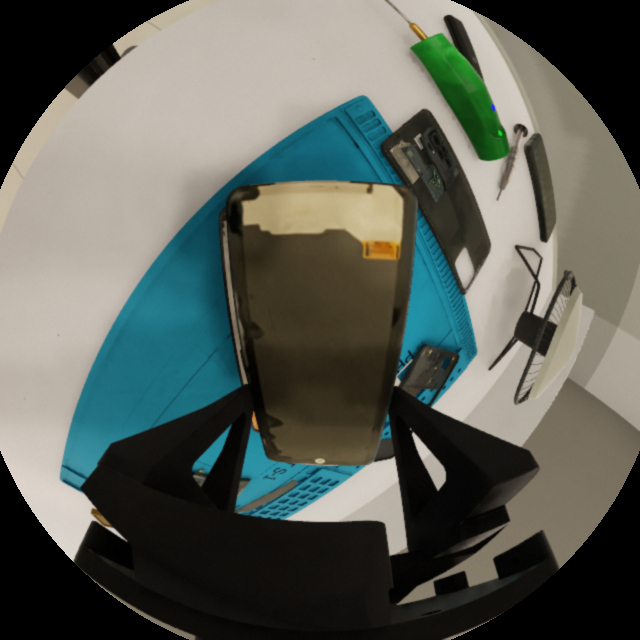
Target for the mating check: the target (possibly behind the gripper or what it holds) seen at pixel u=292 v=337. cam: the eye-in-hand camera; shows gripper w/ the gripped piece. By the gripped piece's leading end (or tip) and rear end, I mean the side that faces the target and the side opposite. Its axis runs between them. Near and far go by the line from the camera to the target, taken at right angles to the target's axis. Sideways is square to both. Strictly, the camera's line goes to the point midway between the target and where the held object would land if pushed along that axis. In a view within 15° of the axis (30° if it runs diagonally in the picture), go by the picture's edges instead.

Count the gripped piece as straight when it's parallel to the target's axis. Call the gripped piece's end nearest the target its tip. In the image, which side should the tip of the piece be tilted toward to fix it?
Left
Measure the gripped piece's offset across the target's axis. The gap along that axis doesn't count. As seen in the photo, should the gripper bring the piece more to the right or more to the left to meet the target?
It should bring it more to the left.
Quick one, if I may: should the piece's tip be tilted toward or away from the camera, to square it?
Toward
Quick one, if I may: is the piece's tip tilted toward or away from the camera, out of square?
Away
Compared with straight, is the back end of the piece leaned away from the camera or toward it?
Toward the camera
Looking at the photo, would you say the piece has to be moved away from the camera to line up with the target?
Yes
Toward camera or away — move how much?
3.8 mm away from the camera.
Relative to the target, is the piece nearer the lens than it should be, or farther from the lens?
Nearer
